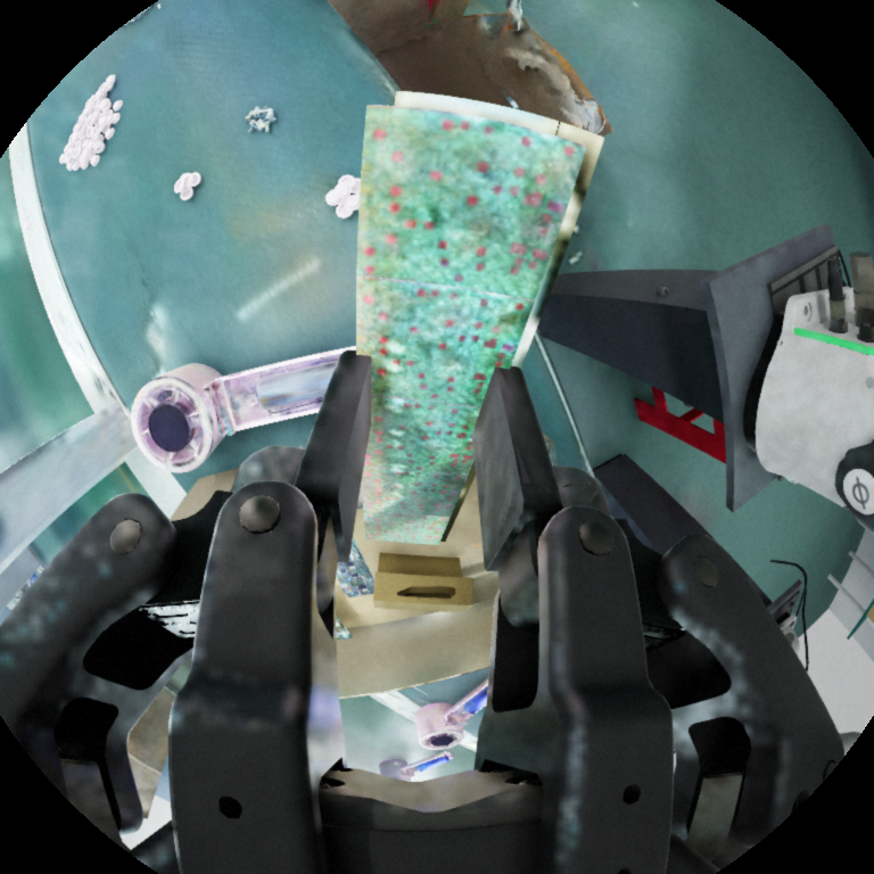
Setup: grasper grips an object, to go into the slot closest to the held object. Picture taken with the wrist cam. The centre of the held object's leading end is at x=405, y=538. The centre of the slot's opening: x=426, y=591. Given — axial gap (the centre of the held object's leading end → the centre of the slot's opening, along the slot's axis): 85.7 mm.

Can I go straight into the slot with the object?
Not yet. Shift the object 18.4 mm right and 4.3 mm down in the image. Then guide it straight in.
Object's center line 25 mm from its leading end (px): x=410, y=513
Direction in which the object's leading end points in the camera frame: [-0.14, 0.61, 0.78]
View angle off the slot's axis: 14 degrees
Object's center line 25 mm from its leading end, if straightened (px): x=410, y=514
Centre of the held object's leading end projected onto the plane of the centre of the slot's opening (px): x=398, y=583
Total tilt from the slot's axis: 1 degree
